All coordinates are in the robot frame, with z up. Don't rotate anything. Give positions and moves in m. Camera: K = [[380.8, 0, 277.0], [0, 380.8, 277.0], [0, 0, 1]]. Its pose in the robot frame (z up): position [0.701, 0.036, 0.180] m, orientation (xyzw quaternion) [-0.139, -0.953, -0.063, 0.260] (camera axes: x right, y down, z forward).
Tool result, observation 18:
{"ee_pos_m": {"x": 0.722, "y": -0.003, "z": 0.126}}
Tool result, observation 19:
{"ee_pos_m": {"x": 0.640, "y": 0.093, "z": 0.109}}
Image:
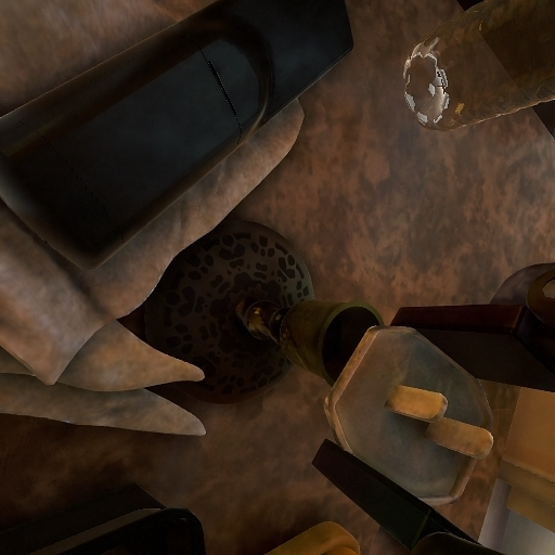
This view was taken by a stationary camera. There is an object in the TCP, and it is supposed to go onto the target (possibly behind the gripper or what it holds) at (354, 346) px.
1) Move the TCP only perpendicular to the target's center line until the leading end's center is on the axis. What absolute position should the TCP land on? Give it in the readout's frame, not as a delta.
{"x": 0.628, "y": 0.088, "z": 0.109}
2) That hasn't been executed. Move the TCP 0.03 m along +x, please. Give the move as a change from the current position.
{"x": 0.030, "y": 0.000, "z": 0.000}
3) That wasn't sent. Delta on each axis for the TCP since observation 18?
{"x": -0.082, "y": 0.096, "z": -0.017}
